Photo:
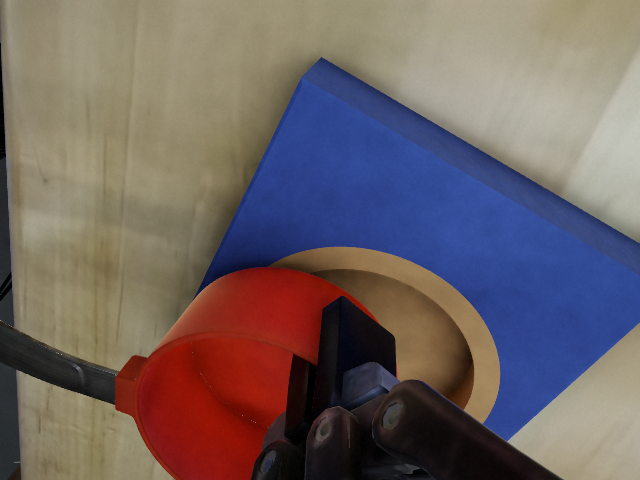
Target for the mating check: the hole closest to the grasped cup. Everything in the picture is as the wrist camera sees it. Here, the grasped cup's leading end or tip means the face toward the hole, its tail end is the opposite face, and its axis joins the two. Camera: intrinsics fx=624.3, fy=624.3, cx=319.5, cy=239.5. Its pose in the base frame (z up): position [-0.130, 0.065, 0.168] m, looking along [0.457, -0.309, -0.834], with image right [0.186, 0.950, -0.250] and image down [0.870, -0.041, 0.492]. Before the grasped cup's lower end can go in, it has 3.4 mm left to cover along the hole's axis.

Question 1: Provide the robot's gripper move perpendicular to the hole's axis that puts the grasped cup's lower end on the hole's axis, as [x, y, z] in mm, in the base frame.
[6.0, 21.0, 0.0]
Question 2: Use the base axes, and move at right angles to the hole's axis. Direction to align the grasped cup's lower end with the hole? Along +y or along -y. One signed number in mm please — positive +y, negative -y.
21.0
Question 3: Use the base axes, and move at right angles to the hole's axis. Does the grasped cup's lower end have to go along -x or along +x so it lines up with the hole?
+x
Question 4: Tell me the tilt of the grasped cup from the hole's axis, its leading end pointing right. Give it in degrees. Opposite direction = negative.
-1
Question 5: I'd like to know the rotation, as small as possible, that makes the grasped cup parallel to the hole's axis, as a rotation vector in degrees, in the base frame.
[1, 0, 0]
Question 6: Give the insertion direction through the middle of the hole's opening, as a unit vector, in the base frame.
[0.00, 0.00, -1.00]
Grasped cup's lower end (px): (289, 356)
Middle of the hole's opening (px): (357, 365)
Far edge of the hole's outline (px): (327, 436)
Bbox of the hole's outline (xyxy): [251, 269, 474, 446]
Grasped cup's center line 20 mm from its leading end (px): (270, 400)
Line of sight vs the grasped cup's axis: 44 deg
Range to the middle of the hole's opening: 20.4 cm
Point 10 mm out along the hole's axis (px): (351, 386)
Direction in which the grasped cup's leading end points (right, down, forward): [0.24, -0.49, 0.84]
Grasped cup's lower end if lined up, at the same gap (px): (355, 372)
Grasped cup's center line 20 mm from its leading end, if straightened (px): (269, 400)
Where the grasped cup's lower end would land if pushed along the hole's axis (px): (292, 349)
